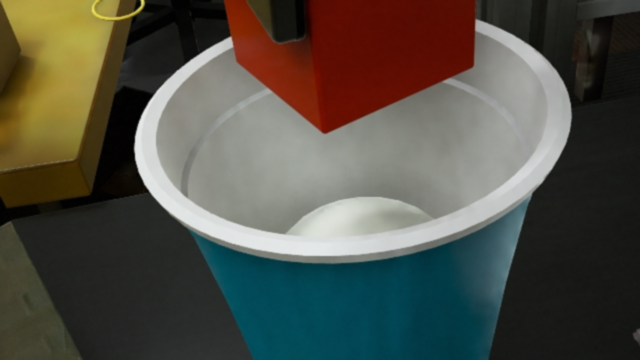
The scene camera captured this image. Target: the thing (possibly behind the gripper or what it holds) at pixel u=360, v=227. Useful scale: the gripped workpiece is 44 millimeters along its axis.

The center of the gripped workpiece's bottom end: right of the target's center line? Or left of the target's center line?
Right
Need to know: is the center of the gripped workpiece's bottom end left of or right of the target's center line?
Right
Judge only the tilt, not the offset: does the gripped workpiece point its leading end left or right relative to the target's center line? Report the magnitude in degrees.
0°
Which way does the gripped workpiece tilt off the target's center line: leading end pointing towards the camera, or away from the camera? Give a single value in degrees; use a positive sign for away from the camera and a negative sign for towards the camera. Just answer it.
0
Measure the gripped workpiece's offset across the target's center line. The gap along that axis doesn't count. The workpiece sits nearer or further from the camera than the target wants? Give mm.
Further, 16 mm.
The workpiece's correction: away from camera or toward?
Toward the camera.
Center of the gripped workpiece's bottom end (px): (350, 65)
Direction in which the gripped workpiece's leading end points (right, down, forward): [0.11, 0.78, 0.62]
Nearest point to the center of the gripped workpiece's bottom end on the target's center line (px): (346, 99)
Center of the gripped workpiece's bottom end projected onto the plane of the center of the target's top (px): (362, 190)
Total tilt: 1°
